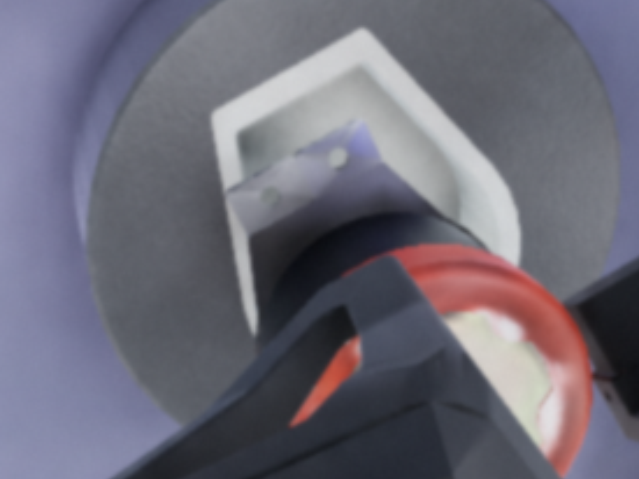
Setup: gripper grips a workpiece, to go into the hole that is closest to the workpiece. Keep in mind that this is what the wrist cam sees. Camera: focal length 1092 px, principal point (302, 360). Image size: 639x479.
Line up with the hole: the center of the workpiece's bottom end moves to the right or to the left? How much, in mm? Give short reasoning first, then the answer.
Leading end at (368, 302), hole at (368, 236)
Gap along the axis ≈ 30.0 mm
Pushed straight in, it lands at (327, 245)
Its miss has a component of 41.1 px to the left
Scale that way ≈ 4.48 px/mm
Offset = 41.1 / 4.48 = 9.2 mm
=> Right, 9.2 mm
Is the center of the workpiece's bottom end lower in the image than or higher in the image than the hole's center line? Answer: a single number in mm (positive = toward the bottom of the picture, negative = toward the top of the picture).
1.2
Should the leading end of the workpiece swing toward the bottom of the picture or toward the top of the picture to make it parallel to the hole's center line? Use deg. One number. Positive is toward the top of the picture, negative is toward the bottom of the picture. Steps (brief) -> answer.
Leading end at (368, 302)
10 mm back along its center line: (381, 320)
If it were straight, that would be at (384, 325)
The difference has a component of 4.6 px toward the top of the picture
At about 4.91 px/mm, that's 4.6 / 4.91 = 0.9 mm
Its tail end leans asin(0.9 / 10) = 5° that way, so its leading end points toward the bottom of the picture
=> 5
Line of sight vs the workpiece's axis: 24°
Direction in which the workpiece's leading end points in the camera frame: [-0.18, -0.38, 0.91]
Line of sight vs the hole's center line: 28°
